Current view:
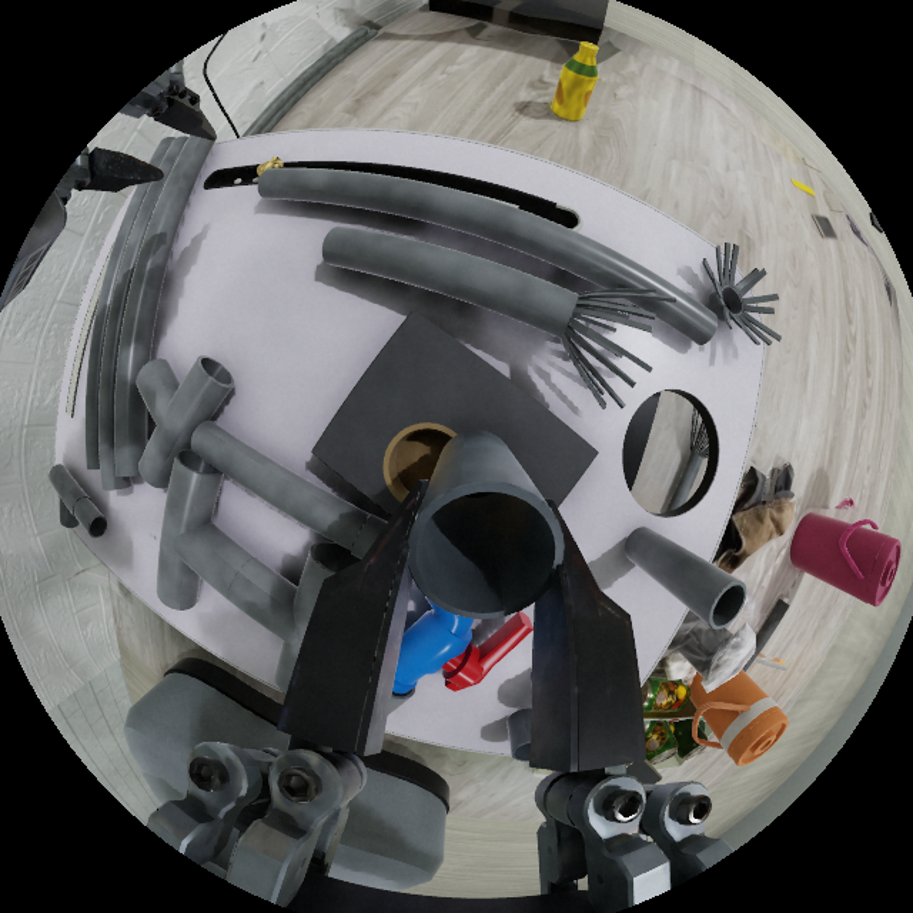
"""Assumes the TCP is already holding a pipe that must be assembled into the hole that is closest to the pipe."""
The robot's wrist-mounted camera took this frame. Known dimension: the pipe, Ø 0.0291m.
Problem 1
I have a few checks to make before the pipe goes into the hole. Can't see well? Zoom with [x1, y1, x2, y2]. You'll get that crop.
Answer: [320, 350, 610, 640]
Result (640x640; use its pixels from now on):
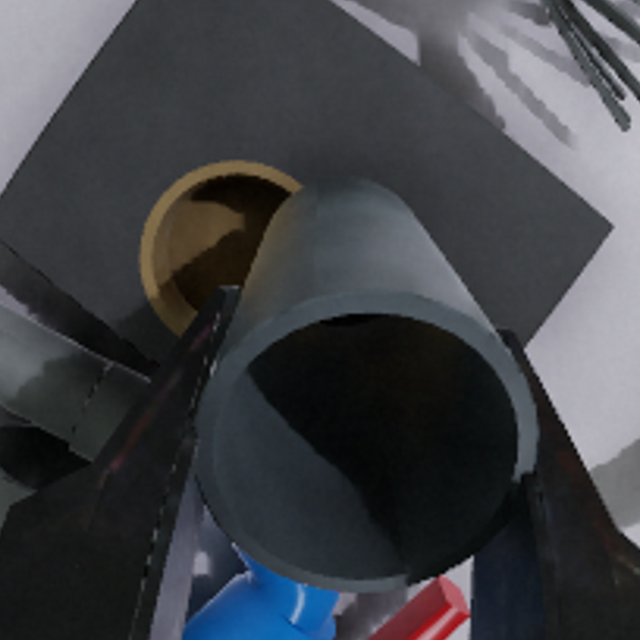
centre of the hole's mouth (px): (236, 260)
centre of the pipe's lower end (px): (343, 258)
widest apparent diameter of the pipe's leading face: 164 px
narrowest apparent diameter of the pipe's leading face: 158 px
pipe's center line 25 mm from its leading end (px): (348, 297)
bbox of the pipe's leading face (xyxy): [261, 176, 425, 335]
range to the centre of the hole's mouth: 13.8 cm
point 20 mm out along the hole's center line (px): (224, 275)
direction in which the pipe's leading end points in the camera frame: [0.03, -0.20, 0.98]
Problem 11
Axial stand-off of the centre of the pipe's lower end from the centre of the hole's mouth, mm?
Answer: Hard to tell when looking along the axis: probably 0 to 11 mm. A side view would help.
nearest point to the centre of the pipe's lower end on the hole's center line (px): (232, 265)
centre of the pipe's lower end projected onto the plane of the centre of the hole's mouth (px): (342, 253)
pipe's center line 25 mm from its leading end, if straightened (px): (351, 278)
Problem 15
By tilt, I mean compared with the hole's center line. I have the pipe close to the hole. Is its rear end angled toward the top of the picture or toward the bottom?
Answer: Bottom
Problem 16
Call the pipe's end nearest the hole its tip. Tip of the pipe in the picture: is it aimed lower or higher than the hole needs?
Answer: higher
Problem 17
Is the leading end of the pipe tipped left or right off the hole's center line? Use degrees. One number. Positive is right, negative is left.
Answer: 0.8
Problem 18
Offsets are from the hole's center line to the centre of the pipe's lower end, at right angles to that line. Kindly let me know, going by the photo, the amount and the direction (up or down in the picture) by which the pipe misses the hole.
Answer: Up, 1 mm
